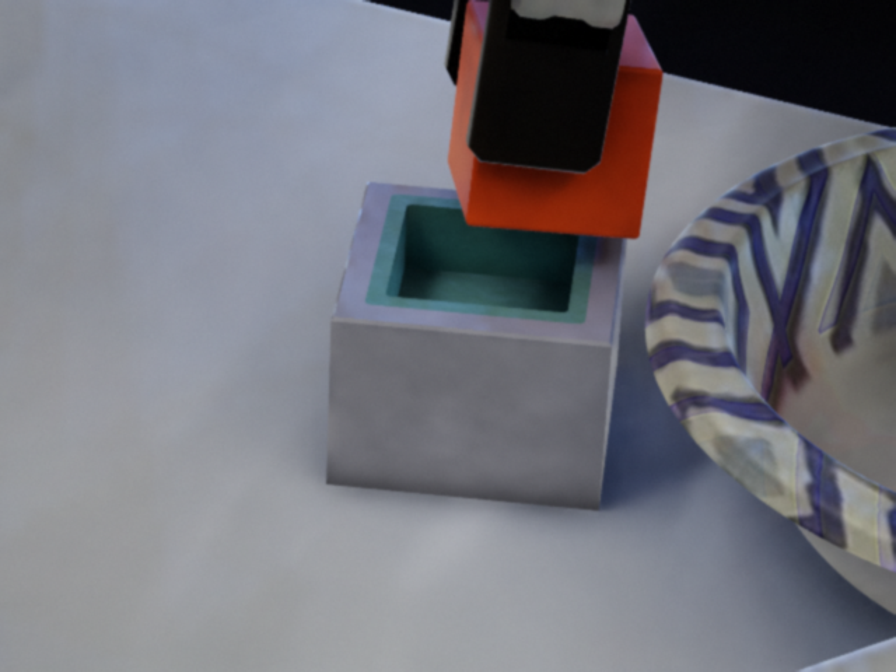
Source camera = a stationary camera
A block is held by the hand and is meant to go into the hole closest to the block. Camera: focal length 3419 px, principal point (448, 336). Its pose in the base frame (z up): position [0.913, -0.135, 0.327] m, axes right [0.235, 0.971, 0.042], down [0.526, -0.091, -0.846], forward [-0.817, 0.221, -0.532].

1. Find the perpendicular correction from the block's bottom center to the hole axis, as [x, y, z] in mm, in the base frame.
[6.0, -10.9, 0.0]

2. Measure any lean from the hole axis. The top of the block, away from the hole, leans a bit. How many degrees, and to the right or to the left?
4° to the right

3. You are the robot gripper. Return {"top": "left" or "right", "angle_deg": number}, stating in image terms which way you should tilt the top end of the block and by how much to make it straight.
{"top": "left", "angle_deg": 4}

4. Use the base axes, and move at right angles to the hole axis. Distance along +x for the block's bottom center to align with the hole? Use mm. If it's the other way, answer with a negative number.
6.0

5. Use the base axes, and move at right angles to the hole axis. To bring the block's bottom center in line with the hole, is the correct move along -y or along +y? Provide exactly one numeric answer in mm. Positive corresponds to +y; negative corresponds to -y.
-10.9

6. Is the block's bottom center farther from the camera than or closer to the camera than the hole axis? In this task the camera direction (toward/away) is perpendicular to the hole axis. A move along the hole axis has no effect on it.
farther

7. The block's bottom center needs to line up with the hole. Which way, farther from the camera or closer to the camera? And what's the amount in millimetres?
closer, 8.9 mm

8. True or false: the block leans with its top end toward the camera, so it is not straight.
False

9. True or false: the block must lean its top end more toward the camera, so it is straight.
True

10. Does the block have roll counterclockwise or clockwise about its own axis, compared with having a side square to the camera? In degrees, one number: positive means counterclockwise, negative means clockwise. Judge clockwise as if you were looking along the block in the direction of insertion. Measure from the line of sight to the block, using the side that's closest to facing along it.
11

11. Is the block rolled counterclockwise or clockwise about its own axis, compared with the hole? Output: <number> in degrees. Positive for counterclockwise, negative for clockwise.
12

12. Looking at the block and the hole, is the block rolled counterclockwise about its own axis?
yes

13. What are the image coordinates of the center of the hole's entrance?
(485, 257)

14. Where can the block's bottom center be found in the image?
(541, 201)

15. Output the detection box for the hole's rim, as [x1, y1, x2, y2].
[385, 203, 581, 312]

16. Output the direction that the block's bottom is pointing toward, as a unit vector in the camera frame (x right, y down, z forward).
[-0.13, 0.92, 0.38]

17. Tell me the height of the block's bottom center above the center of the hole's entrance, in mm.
6.3 mm

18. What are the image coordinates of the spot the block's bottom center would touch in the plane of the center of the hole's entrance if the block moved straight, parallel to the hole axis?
(538, 233)
